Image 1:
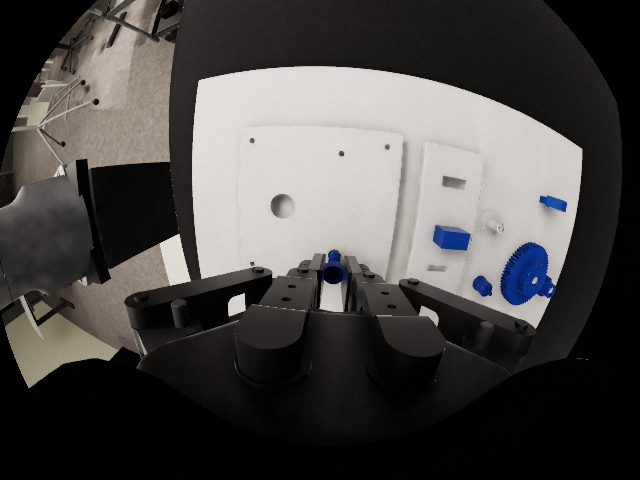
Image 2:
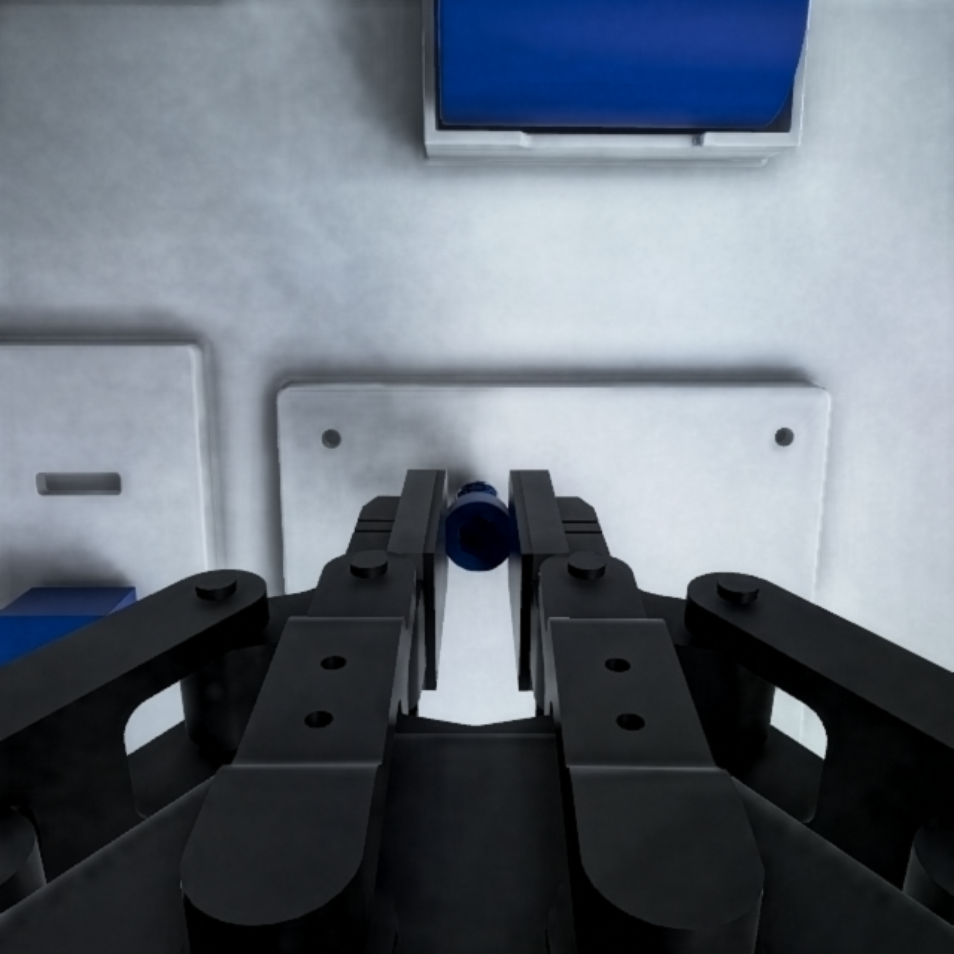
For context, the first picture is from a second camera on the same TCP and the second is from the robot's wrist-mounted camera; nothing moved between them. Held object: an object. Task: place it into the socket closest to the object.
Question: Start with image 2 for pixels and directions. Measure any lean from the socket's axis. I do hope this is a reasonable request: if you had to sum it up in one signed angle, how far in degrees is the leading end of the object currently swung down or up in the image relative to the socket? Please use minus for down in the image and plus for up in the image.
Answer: -2°
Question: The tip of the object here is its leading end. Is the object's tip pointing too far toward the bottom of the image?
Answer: Yes
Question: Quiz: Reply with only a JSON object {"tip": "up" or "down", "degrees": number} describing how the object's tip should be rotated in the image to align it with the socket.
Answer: {"tip": "up", "degrees": 2}
